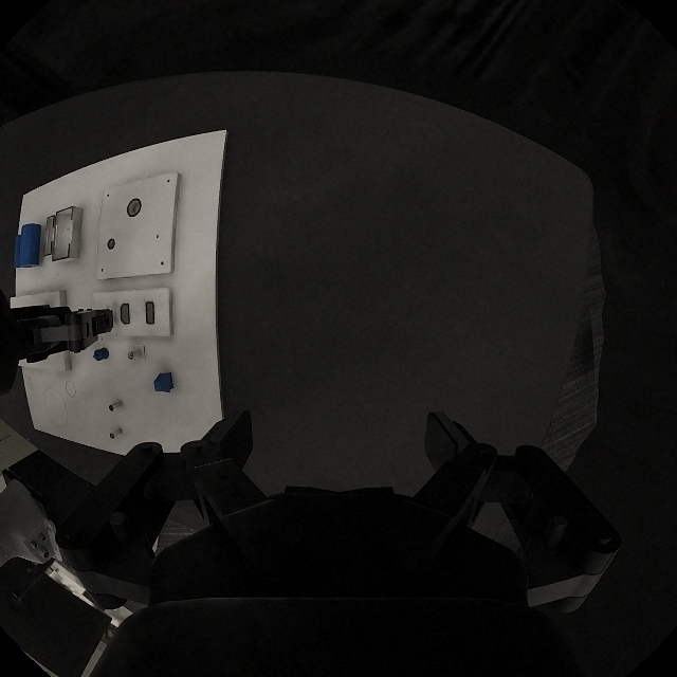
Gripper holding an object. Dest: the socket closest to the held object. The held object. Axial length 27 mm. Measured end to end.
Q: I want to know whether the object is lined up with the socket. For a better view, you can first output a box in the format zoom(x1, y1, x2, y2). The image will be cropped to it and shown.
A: zoom(60, 280, 170, 390)
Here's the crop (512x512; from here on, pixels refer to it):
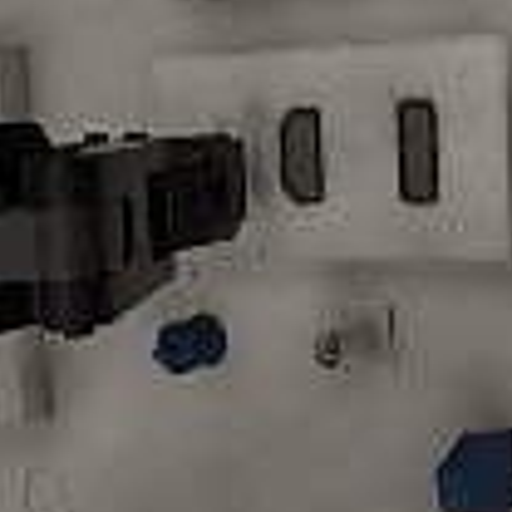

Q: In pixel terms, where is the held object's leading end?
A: [233, 179]

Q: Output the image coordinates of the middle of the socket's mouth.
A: [300, 155]

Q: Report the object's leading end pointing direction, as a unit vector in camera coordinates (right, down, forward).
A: [0.00, -0.16, 0.99]

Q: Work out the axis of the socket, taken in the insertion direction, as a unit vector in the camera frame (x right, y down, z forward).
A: [0.00, -0.14, 0.99]

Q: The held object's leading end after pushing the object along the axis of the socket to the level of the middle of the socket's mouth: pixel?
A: [316, 167]

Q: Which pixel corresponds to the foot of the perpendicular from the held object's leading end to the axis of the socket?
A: [217, 166]

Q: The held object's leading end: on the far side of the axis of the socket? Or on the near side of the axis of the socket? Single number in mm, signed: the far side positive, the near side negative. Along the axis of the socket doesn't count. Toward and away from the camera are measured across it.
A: -4.8

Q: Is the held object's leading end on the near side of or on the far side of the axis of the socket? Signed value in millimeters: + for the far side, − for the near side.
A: -4.8

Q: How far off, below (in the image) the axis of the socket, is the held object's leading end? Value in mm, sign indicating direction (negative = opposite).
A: +3.2

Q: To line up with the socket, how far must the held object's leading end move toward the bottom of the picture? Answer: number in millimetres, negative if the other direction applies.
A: -3.2
